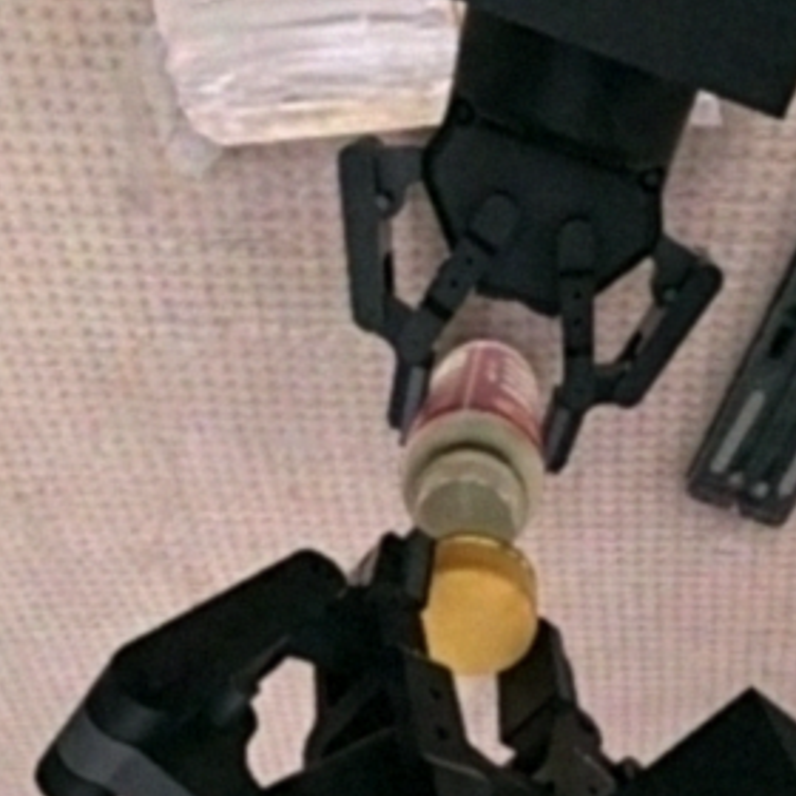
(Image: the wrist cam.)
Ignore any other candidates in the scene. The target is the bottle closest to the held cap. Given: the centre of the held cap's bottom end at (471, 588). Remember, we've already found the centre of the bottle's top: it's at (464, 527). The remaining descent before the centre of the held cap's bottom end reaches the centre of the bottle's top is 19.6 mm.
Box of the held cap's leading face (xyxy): [404, 531, 538, 640]
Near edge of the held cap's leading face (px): (480, 532)
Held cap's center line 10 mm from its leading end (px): (468, 609)
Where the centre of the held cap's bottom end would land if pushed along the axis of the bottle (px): (475, 558)
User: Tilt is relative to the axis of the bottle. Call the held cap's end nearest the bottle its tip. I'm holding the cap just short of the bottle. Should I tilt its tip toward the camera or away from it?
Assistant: Away from the camera.
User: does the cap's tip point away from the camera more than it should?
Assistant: no
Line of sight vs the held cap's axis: 36°
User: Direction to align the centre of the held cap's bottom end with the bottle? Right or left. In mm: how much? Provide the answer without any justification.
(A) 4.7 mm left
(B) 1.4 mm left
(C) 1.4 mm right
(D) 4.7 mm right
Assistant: A
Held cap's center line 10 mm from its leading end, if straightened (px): (469, 606)
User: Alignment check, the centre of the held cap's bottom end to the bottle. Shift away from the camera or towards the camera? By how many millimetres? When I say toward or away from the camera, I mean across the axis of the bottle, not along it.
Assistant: 10.4 mm towards
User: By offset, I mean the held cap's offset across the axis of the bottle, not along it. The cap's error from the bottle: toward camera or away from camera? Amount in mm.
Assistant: Away from camera, 10.4 mm.
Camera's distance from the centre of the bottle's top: 21.7 cm
